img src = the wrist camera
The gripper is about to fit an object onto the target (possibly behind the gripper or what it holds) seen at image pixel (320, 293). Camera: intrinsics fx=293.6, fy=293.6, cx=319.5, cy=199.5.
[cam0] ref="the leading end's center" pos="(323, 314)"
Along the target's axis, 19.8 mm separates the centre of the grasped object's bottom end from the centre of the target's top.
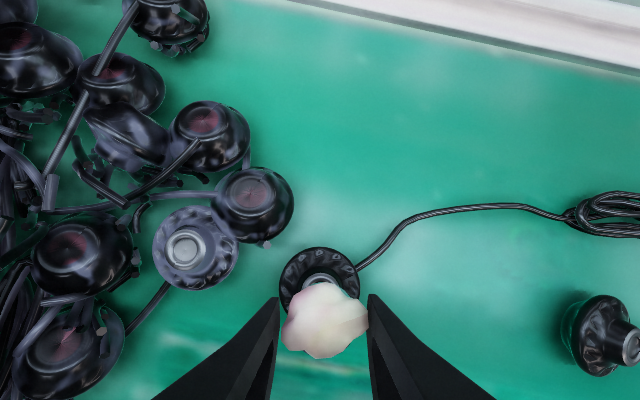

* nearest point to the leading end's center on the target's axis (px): (323, 303)
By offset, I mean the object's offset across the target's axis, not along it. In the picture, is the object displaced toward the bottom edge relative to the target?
Yes
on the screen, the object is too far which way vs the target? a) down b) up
a
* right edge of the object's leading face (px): (355, 315)
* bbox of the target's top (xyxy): [300, 272, 340, 314]
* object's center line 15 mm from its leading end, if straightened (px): (325, 327)
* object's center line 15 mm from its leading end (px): (322, 330)
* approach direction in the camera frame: [-0.04, 0.10, 0.99]
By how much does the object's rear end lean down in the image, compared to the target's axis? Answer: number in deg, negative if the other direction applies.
4
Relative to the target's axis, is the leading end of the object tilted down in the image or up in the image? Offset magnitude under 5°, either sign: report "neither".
neither
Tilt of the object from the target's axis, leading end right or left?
right
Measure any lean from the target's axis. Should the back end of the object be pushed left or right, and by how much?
Right, 4°
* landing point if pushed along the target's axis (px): (320, 302)
